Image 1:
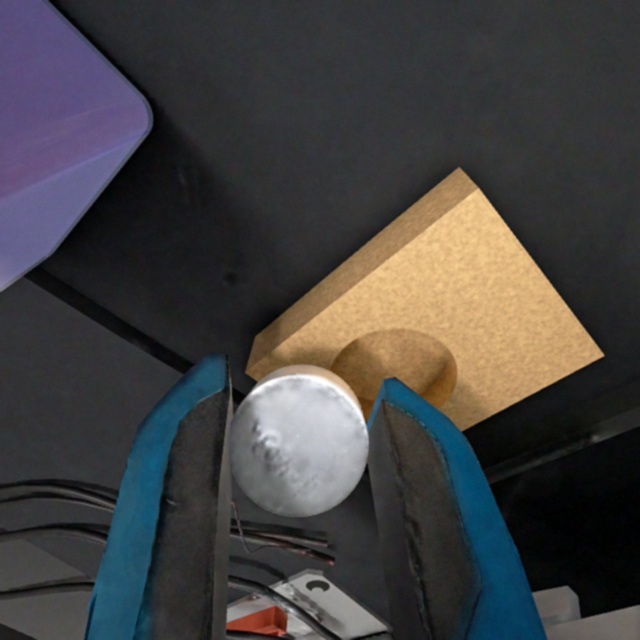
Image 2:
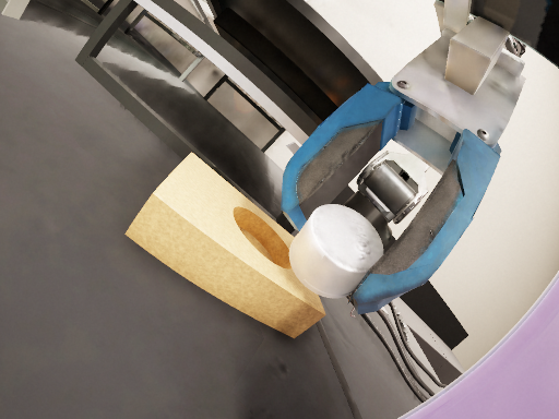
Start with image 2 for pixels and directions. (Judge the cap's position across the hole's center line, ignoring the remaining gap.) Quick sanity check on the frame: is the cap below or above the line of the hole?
Below

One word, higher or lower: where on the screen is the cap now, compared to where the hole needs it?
lower

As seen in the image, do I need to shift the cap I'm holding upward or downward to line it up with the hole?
upward

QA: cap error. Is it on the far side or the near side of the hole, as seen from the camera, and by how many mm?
Far side, 1.7 mm

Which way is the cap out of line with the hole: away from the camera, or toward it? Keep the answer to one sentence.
It is out of line away from the camera.

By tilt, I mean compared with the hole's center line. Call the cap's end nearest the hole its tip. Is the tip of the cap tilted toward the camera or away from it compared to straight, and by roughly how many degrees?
Away from the camera, 34.3°

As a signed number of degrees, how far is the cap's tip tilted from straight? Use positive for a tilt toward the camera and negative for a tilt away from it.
-34.3°

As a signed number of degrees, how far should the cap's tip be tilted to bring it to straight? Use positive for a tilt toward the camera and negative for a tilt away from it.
+34.3°

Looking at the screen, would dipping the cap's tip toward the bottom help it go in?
No

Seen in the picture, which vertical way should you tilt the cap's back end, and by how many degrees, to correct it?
Down, 8.5°
